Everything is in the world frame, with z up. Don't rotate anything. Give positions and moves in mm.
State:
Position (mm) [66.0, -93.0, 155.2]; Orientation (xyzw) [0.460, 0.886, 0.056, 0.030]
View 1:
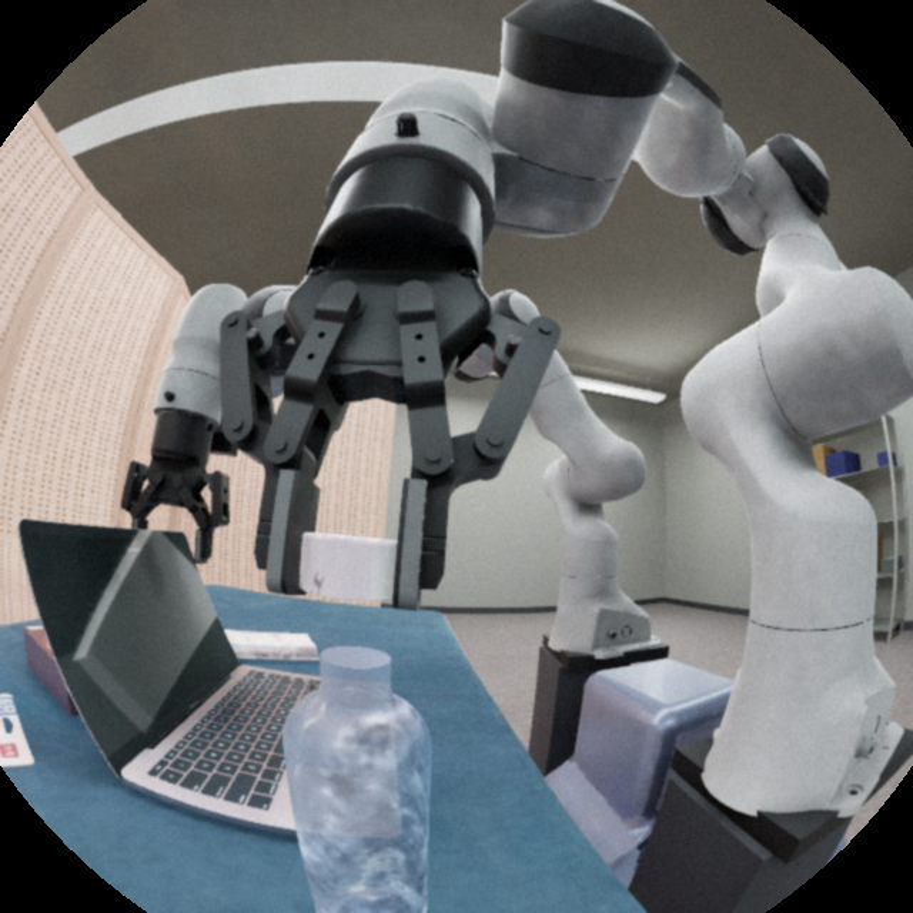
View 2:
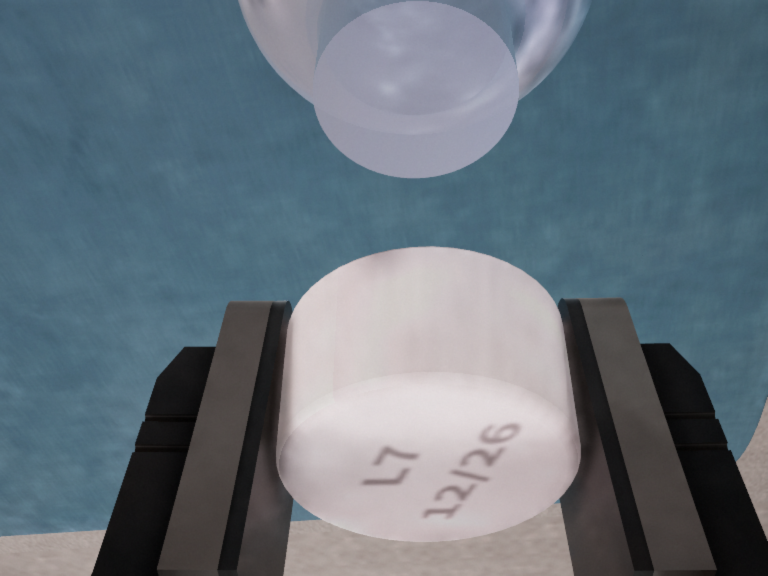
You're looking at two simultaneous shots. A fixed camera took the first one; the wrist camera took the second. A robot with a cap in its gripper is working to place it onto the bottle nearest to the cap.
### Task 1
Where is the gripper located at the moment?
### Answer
[66.0, -93.0, 155.2]

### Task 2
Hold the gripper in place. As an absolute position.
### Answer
[66.0, -93.0, 155.2]
